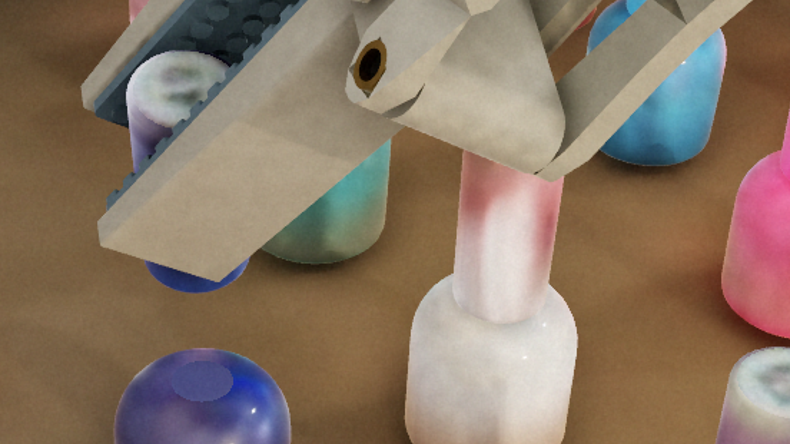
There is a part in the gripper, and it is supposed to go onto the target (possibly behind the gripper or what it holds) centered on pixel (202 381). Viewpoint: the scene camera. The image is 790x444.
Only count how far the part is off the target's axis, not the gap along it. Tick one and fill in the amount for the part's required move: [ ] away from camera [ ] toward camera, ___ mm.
Toward camera, 1.7 mm
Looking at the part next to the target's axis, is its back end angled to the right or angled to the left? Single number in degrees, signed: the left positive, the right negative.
2
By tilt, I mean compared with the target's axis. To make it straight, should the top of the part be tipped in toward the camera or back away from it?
It should be tipped 15 degrees back away from the camera.
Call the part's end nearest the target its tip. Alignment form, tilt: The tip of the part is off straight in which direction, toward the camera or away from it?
The tip is off straight by 15° away from the camera.
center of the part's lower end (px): (197, 252)
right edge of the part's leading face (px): (251, 251)
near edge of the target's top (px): (202, 418)
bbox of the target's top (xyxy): [146, 345, 257, 418]
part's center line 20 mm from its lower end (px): (191, 170)
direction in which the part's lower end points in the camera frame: [-0.10, 0.59, 0.80]
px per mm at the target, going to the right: 6.2
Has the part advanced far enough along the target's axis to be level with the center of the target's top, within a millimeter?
no
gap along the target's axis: 25.2 mm
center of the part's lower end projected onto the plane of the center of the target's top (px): (198, 374)
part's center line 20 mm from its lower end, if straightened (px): (195, 146)
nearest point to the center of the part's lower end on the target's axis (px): (200, 259)
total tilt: 15 degrees
